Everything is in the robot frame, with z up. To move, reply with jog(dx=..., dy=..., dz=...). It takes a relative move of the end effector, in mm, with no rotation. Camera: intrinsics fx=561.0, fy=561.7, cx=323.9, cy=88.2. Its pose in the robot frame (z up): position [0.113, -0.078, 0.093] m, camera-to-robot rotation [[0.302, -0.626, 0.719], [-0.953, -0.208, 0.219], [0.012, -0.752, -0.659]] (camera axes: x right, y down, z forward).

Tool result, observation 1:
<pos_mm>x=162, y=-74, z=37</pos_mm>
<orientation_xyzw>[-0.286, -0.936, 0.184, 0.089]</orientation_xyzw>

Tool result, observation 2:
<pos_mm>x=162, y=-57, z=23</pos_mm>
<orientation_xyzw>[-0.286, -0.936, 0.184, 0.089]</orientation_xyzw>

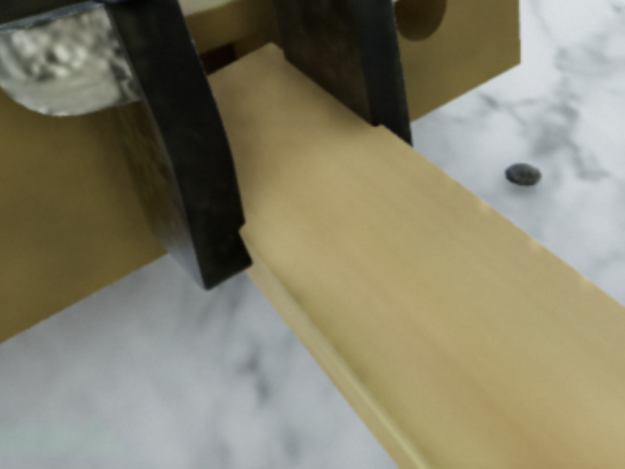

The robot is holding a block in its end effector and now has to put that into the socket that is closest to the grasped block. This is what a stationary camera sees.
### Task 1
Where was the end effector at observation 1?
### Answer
x=162, y=-74, z=37
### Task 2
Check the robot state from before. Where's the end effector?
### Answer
x=162, y=-57, z=23
